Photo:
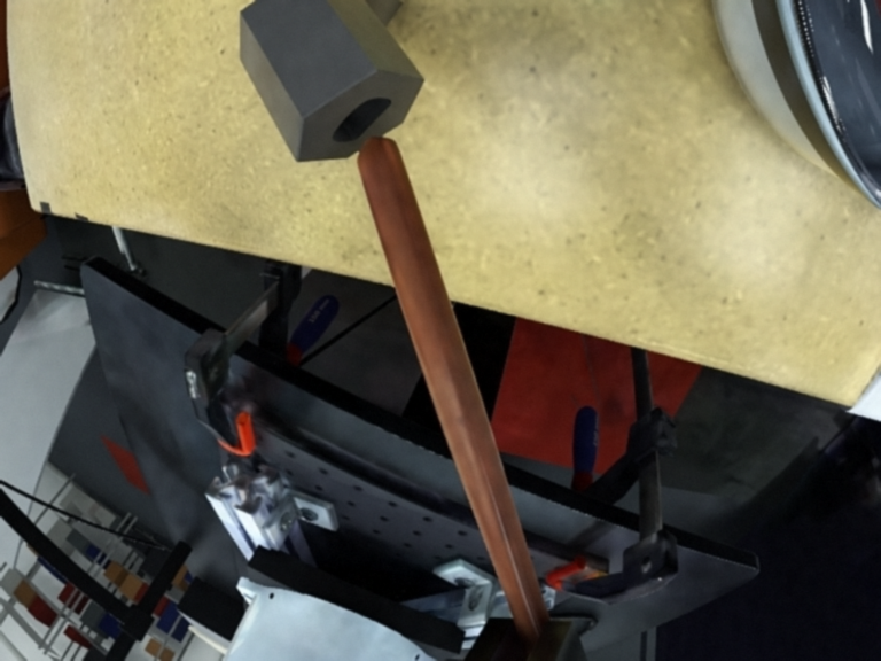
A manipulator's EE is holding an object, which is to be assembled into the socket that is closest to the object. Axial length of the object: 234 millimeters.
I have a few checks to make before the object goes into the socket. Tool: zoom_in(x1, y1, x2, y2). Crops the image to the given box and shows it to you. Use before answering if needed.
zoom_in(260, 30, 500, 270)
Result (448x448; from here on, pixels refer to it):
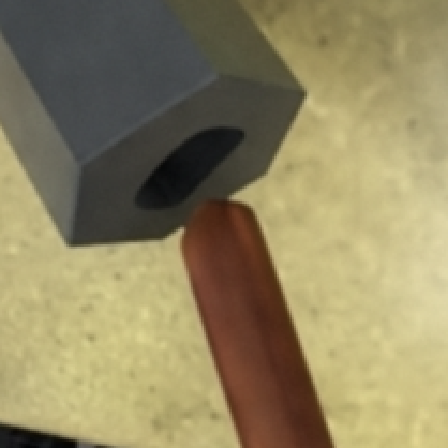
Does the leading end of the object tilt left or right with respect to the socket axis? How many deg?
12 degrees right
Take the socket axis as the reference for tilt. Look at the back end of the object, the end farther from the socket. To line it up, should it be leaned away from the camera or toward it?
Away
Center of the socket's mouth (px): (185, 169)
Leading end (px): (207, 203)
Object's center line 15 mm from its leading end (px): (239, 303)
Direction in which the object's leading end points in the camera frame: [-0.31, -0.95, 0.02]
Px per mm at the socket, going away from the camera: 3.3
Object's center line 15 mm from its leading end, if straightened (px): (265, 294)
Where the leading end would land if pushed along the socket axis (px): (186, 169)
